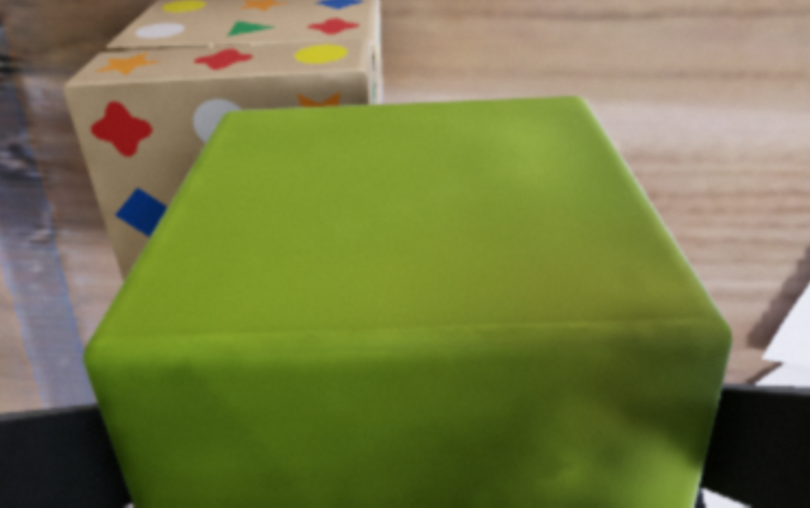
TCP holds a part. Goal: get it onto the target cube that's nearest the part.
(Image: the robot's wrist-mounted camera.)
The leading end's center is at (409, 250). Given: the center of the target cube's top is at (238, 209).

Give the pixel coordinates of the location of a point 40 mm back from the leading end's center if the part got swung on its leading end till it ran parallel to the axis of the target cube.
(416, 445)
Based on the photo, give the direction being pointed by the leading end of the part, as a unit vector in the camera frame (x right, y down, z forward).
[0.01, -0.46, 0.89]
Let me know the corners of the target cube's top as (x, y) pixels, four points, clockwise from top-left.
(56, 85), (368, 69), (387, 311), (132, 322)
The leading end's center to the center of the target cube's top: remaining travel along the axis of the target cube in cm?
1.4 cm
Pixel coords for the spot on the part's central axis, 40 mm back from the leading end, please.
(412, 440)
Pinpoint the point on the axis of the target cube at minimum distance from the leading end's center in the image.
(221, 254)
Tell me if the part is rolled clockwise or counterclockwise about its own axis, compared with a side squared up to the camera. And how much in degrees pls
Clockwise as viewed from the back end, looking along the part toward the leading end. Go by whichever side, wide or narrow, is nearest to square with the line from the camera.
Counterclockwise, 2°
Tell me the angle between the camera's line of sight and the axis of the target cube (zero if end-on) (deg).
35°
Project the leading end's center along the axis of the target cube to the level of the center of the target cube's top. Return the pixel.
(407, 205)
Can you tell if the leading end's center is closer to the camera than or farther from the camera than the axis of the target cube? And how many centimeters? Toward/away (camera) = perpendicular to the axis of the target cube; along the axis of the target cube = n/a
Closer, 0.7 cm
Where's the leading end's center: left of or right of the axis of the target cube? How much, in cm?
Right, 3.2 cm
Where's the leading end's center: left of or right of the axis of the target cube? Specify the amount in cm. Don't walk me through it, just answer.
Right, 3.2 cm
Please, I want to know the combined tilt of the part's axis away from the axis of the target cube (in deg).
1°
